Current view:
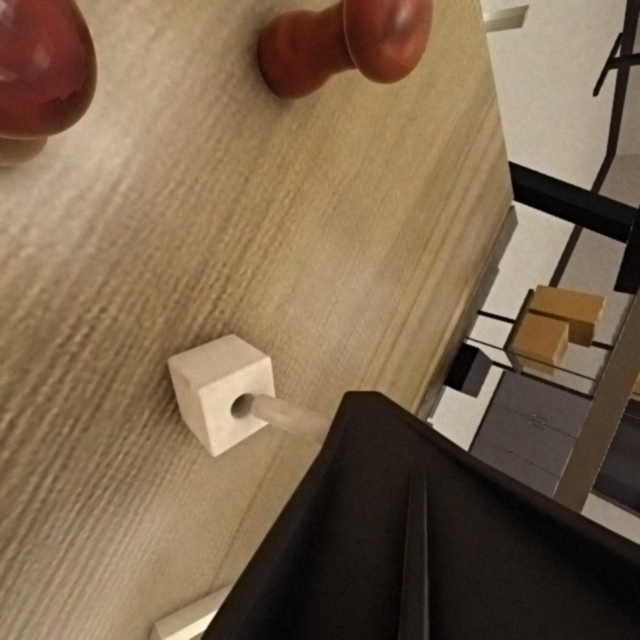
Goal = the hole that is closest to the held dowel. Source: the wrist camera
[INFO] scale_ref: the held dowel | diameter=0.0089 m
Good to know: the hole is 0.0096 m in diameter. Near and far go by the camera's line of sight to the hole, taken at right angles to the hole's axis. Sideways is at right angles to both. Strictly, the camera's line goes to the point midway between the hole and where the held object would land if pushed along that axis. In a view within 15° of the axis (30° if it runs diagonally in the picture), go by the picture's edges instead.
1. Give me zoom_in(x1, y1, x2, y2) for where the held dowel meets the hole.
zoom_in(220, 340, 370, 490)
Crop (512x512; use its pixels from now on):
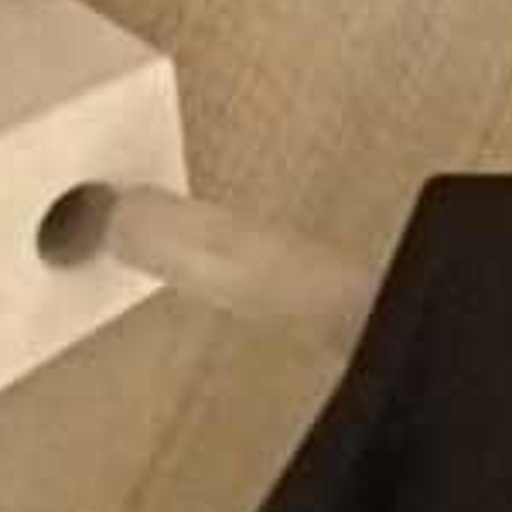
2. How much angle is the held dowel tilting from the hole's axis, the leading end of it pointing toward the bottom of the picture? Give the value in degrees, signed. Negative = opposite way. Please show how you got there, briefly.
Leading end at [135, 223]
20 mm back along its center line: [272, 276]
If it were straight, that would be at [250, 319]
The difference has a component of 47.3 px toward the top of the picture
At about 10.63 px/mm, that's 47.3 / 10.63 = 4.4 mm
Its tail end leans asin(4.4 / 20) = 13° that way, so its leading end points toward the bottom of the picture
So: 13
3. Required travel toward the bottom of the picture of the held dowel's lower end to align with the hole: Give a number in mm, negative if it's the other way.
3.9
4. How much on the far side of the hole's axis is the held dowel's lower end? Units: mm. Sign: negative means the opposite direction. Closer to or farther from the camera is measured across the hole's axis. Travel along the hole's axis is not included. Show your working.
Leading end at [135, 223], hole at [82, 228]
Gap along the axis ≈ 1.4 mm
Pushed straight in, it lands at [128, 217]
Its miss has a component of 27.7 px further from the camera
Scale that way ≈ 6.36 px/mm
Offset = 27.7 / 6.36 = 4.4 mm
So: 4.4
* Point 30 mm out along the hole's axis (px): [262, 388]
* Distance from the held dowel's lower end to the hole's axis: 5.9 mm
